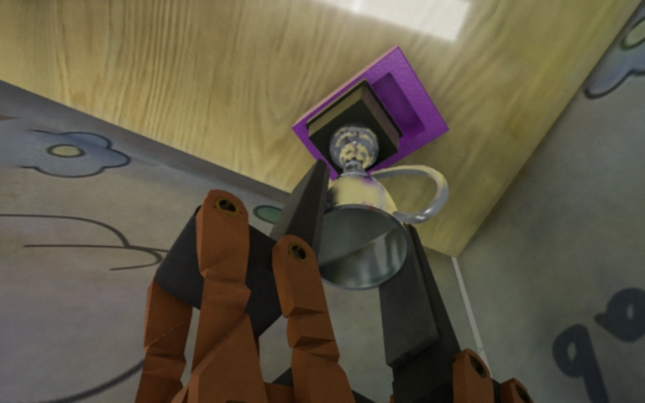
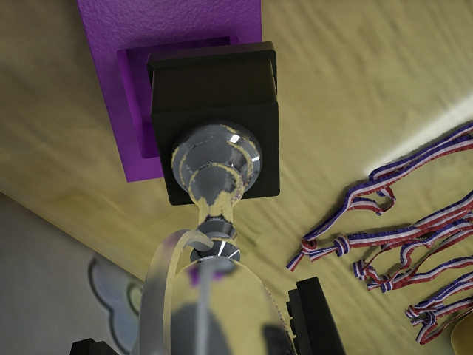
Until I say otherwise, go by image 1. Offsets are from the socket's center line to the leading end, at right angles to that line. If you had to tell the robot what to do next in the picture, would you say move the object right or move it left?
I'd say move it right.
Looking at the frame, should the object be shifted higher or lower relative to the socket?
Lower
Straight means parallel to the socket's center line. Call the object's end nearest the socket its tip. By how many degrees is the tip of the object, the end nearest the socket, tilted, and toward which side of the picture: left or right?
4° to the left
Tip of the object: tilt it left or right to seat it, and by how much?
Right by 4°
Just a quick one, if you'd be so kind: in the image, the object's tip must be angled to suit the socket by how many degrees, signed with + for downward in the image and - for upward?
+4°
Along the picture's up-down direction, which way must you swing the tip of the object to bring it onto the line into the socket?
Downward
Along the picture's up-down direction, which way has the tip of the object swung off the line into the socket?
Upward
